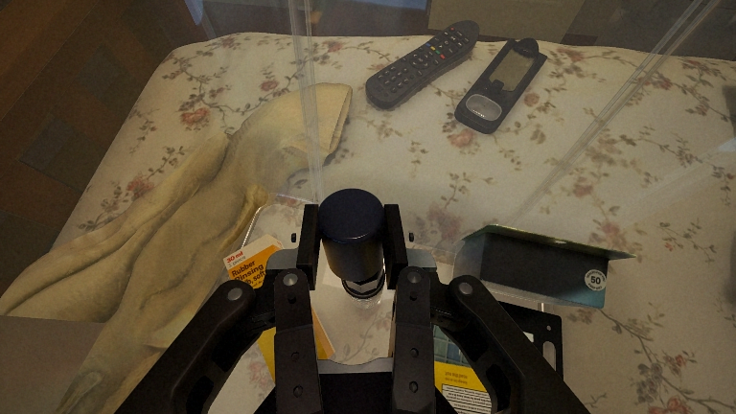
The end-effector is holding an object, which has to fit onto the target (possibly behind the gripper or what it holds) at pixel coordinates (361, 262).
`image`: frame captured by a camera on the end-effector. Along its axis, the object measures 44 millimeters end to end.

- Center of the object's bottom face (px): [355, 255]
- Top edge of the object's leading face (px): [356, 231]
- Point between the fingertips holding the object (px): [351, 214]
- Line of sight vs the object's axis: 29°
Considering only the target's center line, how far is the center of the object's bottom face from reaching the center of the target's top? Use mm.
Can't tell exactly when looking along the axis: about 5 to 25 mm. A look from the side would settle it.
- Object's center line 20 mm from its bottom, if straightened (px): [353, 245]
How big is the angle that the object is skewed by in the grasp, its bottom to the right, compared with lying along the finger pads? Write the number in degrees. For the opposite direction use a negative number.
5
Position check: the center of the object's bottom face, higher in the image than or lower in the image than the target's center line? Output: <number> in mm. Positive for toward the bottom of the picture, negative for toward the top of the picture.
-1.9
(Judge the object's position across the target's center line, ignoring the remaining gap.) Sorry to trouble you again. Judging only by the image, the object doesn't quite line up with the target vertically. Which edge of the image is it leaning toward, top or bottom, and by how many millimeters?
Top, 1.9 mm
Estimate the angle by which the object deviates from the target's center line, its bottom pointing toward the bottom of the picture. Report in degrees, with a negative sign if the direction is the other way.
13
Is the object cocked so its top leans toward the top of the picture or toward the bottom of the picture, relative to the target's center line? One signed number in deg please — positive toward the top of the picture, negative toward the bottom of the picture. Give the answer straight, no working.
13
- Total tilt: 13°
